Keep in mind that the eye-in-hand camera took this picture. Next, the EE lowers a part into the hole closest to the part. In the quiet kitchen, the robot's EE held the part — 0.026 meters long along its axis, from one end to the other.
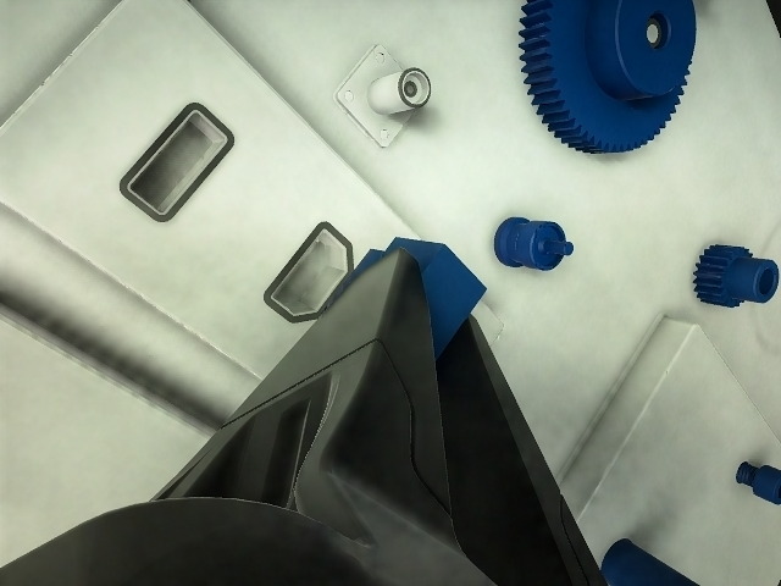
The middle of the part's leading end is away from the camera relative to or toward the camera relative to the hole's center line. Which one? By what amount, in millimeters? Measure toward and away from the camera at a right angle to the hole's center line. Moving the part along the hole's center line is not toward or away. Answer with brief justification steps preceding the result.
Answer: Leading end at x=359, y=292, hole at x=315, y=277
Gap along the axis ≈ 17.7 mm
Pushed straight in, it lands at x=324, y=280
Its miss has a component of 9.9 px away from the camera
Scale that way ≈ 4.06 px/mm
Offset = 9.9 / 4.06 = 2.4 mm
Answer: Away, 2.4 mm
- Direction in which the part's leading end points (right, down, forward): [-0.49, -0.15, 0.86]
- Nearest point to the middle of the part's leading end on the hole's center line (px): x=349, y=289
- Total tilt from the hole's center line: 1 degree
